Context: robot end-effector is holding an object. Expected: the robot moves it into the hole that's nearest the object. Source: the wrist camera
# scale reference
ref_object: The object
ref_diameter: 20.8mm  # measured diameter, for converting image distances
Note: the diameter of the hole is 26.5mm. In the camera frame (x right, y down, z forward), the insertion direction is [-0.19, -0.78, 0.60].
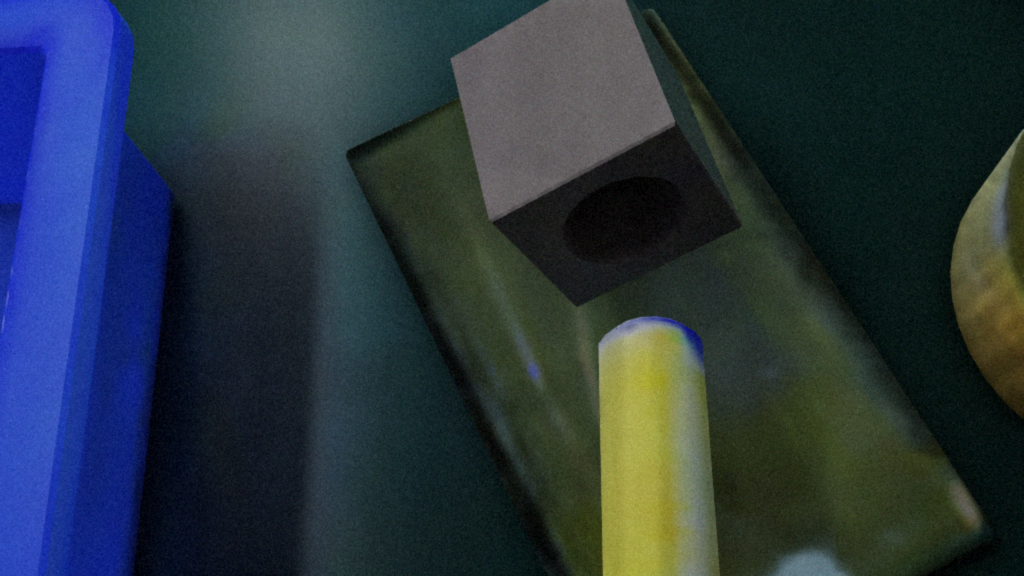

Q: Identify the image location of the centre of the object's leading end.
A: x=649, y=333
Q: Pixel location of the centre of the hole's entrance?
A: x=626, y=222
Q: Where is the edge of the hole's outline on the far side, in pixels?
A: x=638, y=259
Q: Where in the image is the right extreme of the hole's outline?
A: x=689, y=200
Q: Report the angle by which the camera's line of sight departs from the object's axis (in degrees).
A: 62
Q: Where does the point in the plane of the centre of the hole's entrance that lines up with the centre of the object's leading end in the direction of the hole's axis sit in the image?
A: x=626, y=264
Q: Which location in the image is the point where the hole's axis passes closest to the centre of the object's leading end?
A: x=650, y=293
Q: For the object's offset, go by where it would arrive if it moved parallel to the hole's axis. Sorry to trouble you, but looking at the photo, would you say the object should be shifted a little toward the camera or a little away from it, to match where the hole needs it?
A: toward
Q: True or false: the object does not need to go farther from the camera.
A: True
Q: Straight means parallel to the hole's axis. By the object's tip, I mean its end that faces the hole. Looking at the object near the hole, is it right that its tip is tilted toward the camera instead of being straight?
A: Yes
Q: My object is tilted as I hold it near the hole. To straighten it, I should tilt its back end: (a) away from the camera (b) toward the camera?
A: b
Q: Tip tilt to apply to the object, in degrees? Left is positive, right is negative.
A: +14°
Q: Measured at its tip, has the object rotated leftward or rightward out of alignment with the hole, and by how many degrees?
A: Rightward, 14°
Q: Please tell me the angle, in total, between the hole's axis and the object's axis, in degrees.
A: 14
